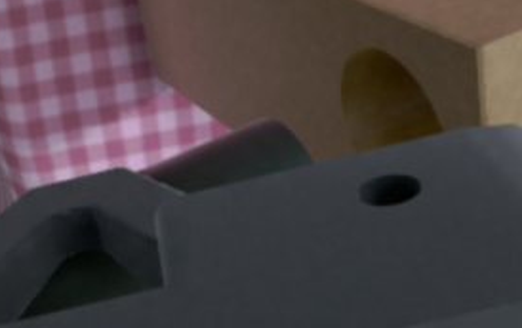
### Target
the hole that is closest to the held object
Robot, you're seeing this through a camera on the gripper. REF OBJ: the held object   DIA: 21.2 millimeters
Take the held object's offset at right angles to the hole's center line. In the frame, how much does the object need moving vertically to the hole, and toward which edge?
1.7 mm, toward the top edge
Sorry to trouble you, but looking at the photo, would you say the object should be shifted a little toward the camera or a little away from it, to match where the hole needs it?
away
